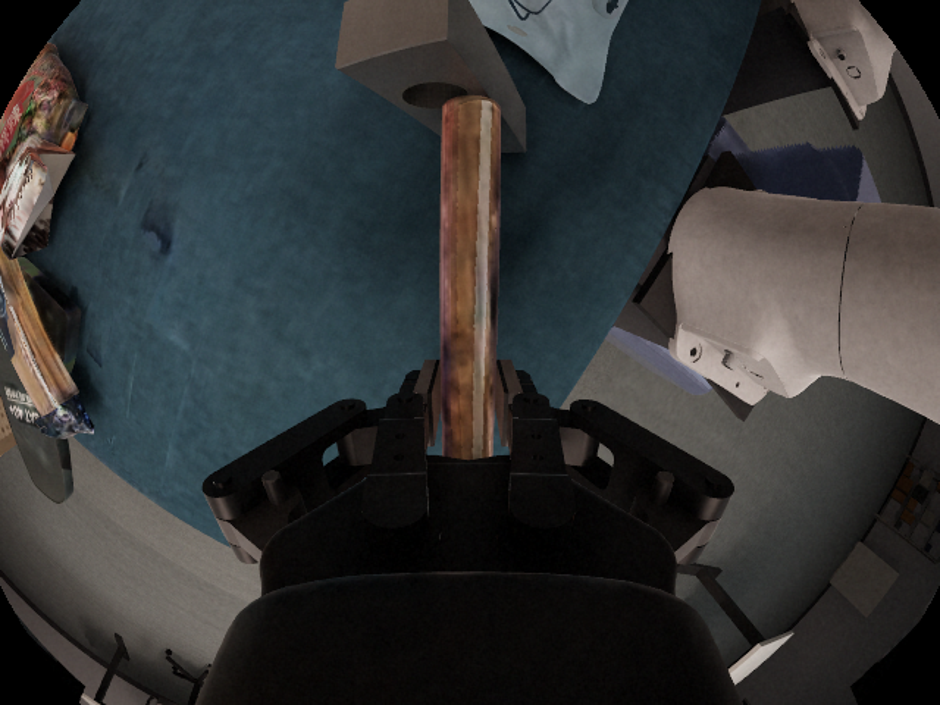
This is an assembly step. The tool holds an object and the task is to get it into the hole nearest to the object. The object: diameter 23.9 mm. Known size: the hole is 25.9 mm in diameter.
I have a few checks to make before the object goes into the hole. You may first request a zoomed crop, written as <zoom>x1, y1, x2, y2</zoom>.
<zoom>330, 70, 610, 350</zoom>
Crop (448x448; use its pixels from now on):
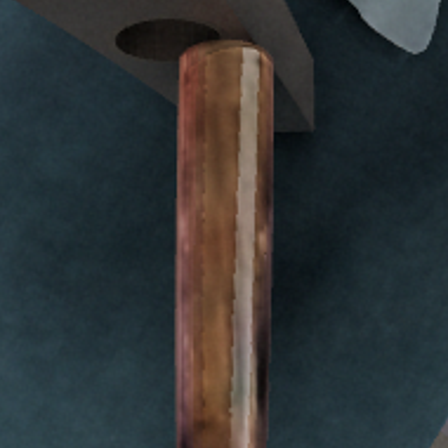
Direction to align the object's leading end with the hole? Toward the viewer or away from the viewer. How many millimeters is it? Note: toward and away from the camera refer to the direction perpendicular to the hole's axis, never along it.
toward, 8.0 mm
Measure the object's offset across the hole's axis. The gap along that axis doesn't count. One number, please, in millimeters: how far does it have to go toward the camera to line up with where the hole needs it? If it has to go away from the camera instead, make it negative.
+8.0 mm
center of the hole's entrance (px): [168, 41]
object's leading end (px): [226, 54]
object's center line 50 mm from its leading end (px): [224, 237]
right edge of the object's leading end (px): [272, 57]
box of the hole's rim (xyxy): [115, 19, 221, 60]
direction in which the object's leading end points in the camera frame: [0.01, -0.96, -0.27]
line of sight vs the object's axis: 66°
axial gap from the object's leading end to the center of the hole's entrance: 0.3 mm
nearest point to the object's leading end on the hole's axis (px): [168, 42]
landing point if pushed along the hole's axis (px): [226, 53]
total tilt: 0°
